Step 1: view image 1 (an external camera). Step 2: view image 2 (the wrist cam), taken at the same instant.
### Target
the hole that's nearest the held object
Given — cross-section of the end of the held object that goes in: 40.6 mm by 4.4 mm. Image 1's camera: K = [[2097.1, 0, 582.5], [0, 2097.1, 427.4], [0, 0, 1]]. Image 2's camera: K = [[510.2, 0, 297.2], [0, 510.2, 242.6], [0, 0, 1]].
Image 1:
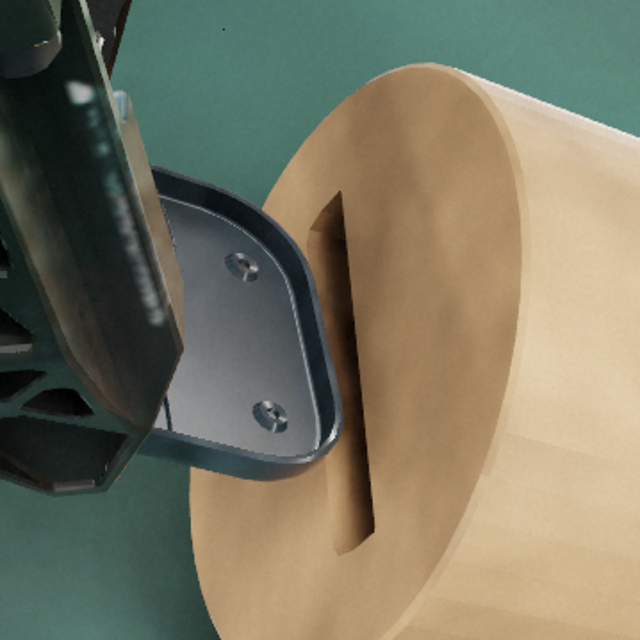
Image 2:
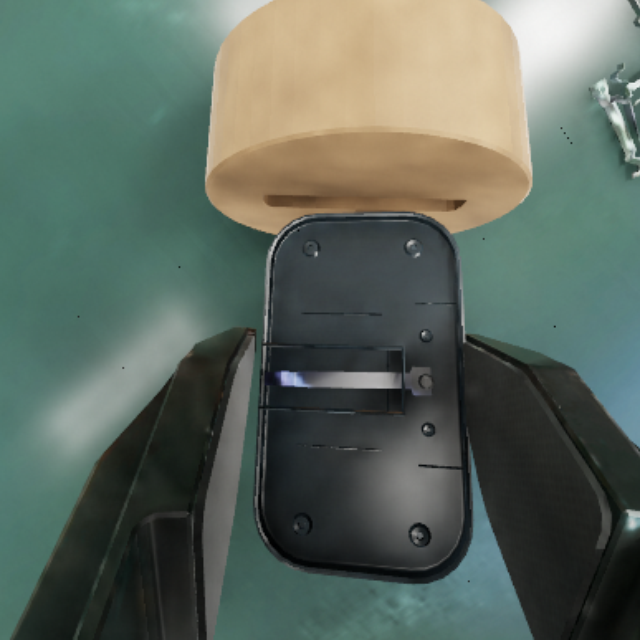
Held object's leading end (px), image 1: (319, 352)

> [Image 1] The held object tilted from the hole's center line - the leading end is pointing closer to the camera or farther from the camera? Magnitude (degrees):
0.3° closer

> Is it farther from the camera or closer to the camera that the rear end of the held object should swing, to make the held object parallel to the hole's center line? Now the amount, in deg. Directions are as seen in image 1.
0.3° closer
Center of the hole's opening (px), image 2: (362, 203)
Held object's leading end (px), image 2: (361, 215)

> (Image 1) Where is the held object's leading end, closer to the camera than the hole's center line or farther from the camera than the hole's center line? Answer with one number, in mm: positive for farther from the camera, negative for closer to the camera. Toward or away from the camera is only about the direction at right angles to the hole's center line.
-1.0
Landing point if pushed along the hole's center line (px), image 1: (345, 359)

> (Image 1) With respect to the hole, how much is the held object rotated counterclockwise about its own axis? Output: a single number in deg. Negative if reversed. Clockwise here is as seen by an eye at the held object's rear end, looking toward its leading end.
10.3

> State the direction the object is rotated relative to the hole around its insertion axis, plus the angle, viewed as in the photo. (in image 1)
counterclockwise, 10.3°
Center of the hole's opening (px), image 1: (338, 370)
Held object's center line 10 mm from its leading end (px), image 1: (236, 328)
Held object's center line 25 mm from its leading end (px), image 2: (360, 330)
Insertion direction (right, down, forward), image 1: [0.80, 0.22, 0.57]
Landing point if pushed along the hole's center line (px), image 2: (361, 201)

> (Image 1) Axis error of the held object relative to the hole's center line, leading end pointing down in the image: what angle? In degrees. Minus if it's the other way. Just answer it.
0.4
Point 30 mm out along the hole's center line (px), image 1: (80, 300)

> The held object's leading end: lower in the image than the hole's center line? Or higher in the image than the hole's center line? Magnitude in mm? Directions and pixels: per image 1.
1.4 mm higher
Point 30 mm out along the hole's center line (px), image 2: (363, 339)
